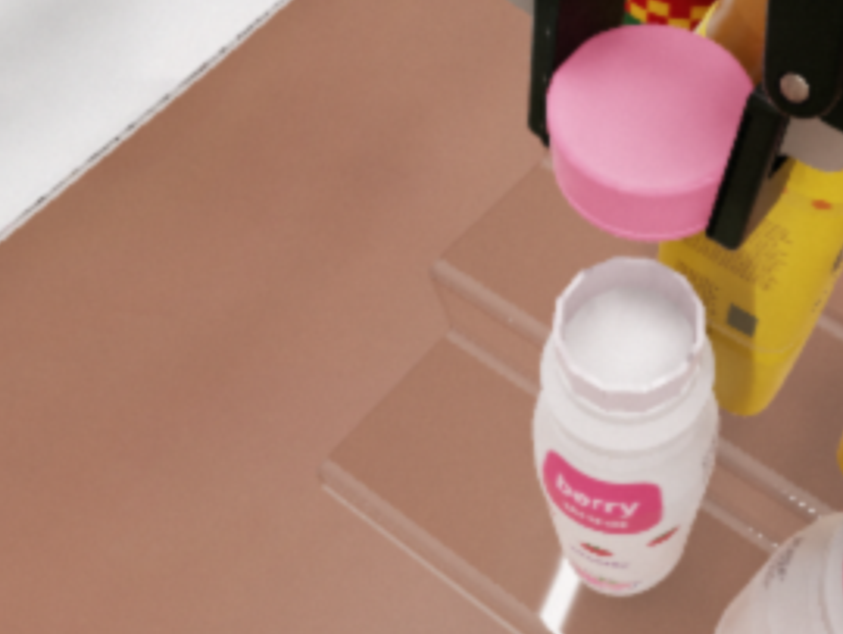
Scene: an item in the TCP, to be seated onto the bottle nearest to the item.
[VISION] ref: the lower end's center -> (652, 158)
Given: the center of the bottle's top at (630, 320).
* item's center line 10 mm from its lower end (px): (653, 129)
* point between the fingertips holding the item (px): (652, 168)
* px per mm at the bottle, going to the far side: 4.0
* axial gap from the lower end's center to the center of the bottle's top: 31 mm
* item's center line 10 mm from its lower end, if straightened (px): (654, 124)
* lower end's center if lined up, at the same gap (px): (632, 245)
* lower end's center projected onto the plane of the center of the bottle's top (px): (647, 240)
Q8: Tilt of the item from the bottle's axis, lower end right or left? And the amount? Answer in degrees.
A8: right, 1°
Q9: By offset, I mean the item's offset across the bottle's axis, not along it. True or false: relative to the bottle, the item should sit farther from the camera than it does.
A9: False
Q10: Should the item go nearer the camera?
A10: Yes
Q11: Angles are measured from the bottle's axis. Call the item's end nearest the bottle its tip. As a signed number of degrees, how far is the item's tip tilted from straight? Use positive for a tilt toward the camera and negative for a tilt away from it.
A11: -7°
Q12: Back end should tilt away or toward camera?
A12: away
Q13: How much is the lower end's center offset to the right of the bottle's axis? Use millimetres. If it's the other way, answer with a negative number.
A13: 3
